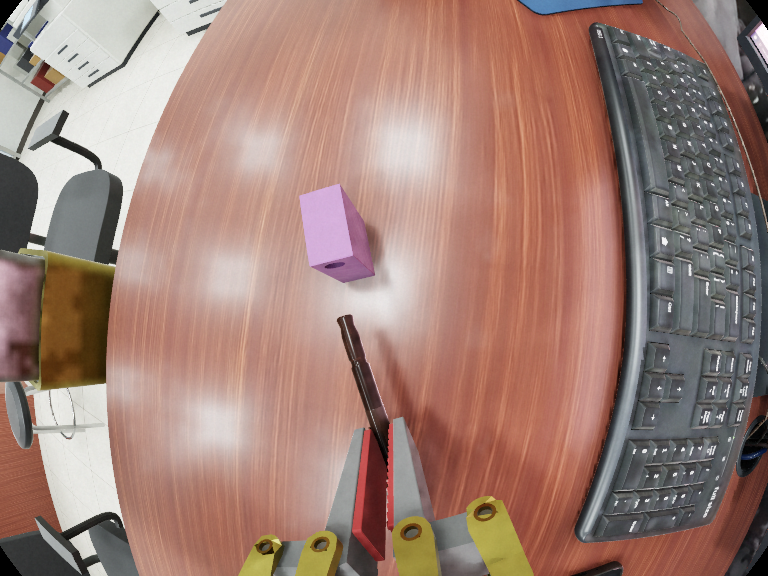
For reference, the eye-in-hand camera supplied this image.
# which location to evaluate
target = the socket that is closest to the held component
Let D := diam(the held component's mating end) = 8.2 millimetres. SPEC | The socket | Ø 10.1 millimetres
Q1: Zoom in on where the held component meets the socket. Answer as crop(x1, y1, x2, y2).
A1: crop(260, 230, 400, 370)
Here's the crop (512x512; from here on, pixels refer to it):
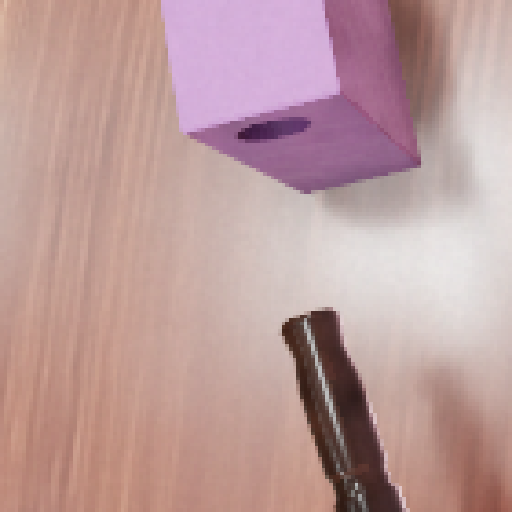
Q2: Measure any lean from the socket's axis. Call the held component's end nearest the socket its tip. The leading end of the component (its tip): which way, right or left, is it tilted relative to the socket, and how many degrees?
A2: Left, 6°
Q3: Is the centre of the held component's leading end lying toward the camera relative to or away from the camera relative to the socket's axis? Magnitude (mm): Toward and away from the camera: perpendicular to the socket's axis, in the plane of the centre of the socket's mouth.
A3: toward, 0.2 mm
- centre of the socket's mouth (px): (274, 129)
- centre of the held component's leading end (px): (308, 316)
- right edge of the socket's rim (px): (312, 122)
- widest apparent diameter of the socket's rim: 77 px
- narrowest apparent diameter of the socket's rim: 19 px
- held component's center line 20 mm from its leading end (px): (356, 467)
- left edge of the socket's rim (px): (236, 136)
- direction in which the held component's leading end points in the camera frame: [-0.31, -0.93, 0.19]
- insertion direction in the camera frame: [-0.20, -0.97, 0.14]
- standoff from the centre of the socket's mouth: 24.7 mm
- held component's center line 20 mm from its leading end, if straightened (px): (339, 471)
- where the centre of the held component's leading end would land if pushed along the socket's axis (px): (273, 129)
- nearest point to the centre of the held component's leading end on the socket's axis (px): (309, 316)
